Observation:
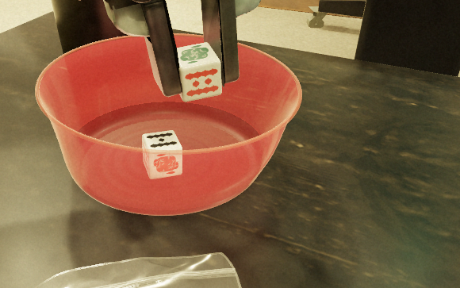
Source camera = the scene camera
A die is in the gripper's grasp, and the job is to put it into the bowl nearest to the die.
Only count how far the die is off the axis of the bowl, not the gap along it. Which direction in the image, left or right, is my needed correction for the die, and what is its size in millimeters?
Left, 12.0 mm
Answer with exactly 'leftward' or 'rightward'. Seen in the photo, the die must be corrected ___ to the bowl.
leftward
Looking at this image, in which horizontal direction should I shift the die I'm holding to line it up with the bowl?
To the left.
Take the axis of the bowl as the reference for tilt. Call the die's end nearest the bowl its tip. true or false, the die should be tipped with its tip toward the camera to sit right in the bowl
true
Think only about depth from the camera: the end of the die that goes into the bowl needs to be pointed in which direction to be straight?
Toward the camera
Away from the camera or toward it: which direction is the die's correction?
Away from the camera.
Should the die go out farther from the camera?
Yes
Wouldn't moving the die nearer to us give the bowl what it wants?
No
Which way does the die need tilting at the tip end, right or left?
Left
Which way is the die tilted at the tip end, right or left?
Right
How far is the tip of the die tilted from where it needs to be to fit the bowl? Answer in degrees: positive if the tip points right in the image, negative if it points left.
+6°
